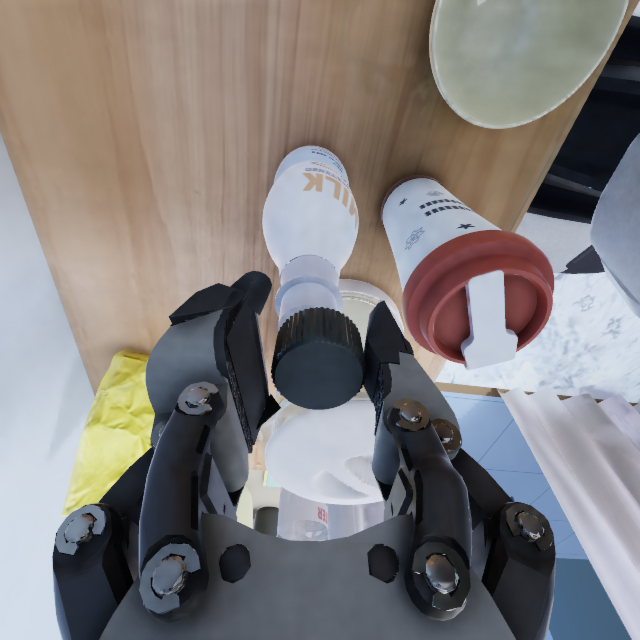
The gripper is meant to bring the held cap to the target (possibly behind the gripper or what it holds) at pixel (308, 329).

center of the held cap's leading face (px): [318, 343]
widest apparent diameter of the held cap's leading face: 84 px
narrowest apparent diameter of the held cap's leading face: 69 px
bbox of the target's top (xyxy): [277, 304, 338, 352]
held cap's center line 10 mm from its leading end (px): [318, 360]
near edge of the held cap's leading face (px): [319, 306]
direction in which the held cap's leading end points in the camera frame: [0.00, -0.53, 0.85]
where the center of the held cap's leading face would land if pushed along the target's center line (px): [318, 314]
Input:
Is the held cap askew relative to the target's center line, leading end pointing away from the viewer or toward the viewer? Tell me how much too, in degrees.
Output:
5.6 degrees away
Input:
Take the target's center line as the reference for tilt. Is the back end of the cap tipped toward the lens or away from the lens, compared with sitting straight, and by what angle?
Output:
Toward the lens, 5.6°
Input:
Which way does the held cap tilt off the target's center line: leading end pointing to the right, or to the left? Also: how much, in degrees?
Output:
0.7 degrees right
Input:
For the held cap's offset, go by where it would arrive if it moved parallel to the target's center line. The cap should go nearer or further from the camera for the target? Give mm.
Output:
Further, 8 mm.
